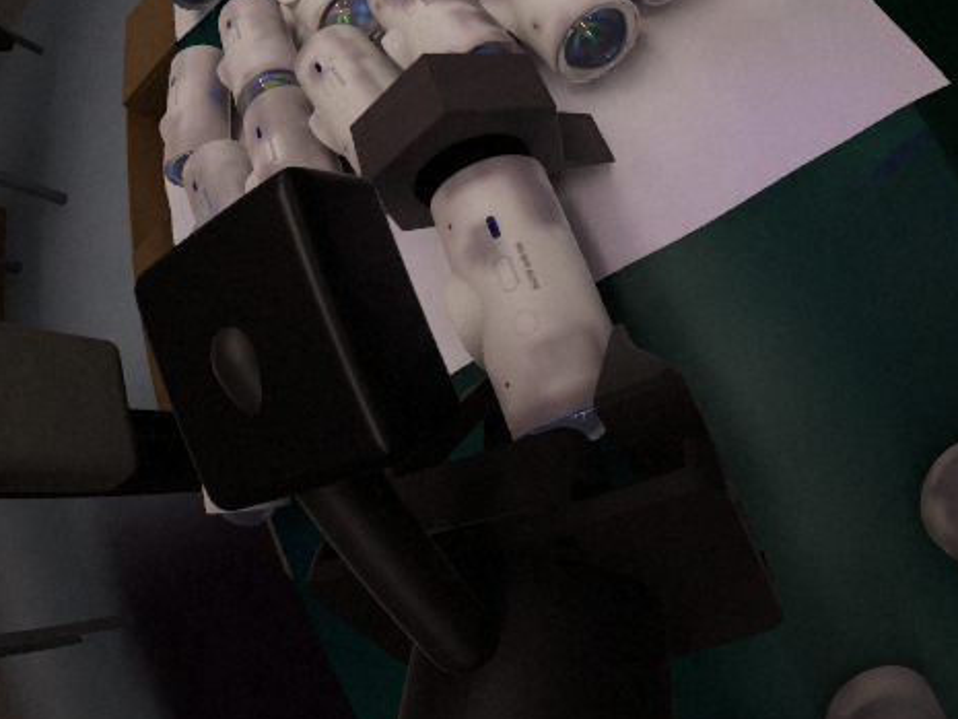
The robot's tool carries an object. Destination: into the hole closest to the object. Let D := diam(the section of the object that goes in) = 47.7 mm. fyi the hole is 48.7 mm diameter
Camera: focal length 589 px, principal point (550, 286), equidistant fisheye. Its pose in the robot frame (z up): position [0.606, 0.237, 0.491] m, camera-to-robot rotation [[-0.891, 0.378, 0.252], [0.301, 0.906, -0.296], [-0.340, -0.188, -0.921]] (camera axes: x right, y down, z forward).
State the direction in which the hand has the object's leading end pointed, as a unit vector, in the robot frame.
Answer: [0.06, -1.00, 0.02]
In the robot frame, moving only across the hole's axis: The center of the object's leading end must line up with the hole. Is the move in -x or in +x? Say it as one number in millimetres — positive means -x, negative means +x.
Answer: -1
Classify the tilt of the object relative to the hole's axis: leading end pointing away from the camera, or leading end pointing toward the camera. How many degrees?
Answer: toward, 1°
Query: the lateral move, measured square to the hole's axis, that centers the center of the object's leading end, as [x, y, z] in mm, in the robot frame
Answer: [1.2, 0.1, 6.3]
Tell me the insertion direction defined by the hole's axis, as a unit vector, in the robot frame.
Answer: [0.08, -1.00, 0.00]
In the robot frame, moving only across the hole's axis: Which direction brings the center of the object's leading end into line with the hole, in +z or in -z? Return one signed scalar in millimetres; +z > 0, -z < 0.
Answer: 6
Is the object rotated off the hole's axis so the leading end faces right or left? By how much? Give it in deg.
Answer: right, 1°
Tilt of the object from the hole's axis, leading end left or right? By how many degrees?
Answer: right, 1°
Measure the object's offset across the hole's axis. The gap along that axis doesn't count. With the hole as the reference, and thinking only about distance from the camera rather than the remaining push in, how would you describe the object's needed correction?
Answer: Closer to the camera
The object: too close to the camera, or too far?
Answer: Too far
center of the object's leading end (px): (487, 189)
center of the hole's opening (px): (472, 174)
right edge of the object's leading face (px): (542, 168)
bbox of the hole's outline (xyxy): [413, 133, 530, 209]
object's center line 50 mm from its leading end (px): (531, 302)
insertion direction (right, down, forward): [-0.37, -0.87, 0.32]
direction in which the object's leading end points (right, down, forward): [-0.36, -0.88, 0.30]
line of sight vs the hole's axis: 59°
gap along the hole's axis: 6 mm
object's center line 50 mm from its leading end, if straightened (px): (532, 300)
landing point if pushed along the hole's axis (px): (482, 178)
